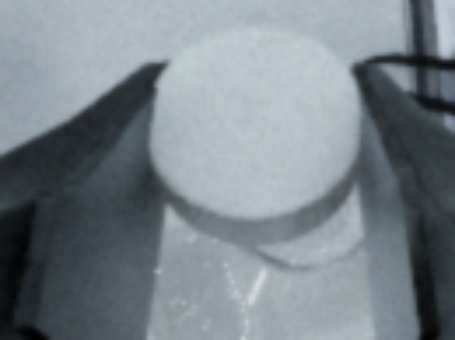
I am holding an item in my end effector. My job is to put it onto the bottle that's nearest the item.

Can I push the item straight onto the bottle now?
No. Tilt the item's back end 15 deg right and 6 deg down in the image, pivoting on its bottom. Move the item 17.4 mm right and 4.1 mm up in the image. Then guide it straight on.
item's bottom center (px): [257, 145]
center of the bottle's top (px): [315, 167]
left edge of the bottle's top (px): [236, 161]
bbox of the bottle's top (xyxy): [236, 95, 389, 247]
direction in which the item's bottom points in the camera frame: [0.02, 0.52, 0.86]
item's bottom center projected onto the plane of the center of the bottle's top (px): [236, 179]
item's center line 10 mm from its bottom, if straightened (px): [269, 125]
